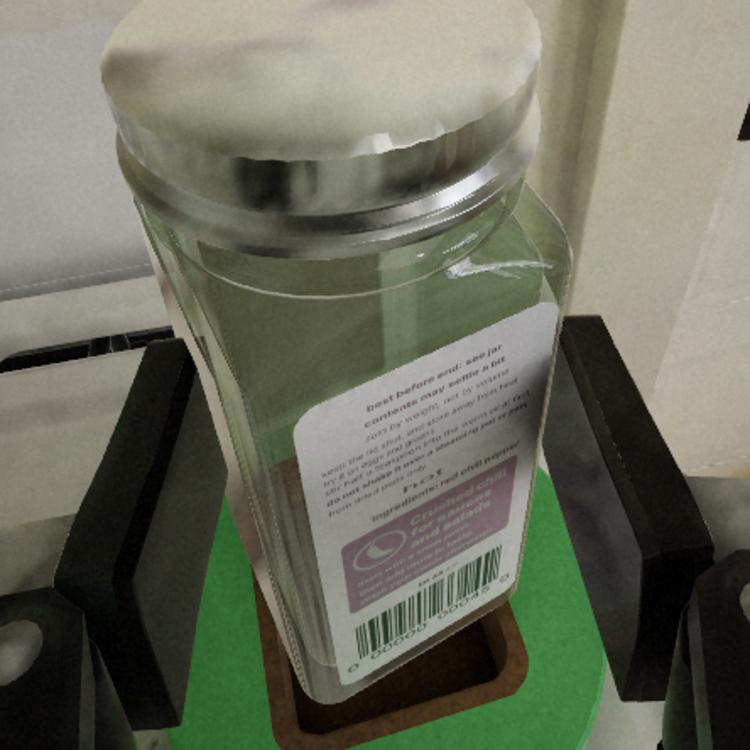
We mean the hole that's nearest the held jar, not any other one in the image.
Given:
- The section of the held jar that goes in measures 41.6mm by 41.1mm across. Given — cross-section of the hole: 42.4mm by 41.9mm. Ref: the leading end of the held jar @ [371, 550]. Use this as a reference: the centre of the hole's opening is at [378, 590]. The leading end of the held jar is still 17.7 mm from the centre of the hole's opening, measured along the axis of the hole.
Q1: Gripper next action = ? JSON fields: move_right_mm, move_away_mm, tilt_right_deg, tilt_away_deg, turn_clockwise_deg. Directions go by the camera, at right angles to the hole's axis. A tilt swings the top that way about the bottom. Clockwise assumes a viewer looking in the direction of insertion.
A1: {"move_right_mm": 0.4, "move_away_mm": -0.1, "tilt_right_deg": -1, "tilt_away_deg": -1, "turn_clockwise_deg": 14}
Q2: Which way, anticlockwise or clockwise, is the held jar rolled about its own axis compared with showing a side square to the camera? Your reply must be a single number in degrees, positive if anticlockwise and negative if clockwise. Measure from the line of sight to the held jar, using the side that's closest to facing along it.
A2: 22
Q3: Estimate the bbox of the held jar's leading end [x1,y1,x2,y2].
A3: [230, 422, 526, 720]
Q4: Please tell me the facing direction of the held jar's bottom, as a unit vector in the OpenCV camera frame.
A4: [0.03, 0.76, 0.65]
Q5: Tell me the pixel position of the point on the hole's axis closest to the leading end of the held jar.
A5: [373, 550]
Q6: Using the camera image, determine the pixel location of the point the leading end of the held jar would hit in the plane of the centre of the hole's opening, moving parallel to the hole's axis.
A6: [376, 590]
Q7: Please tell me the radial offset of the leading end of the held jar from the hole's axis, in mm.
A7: 0.4 mm
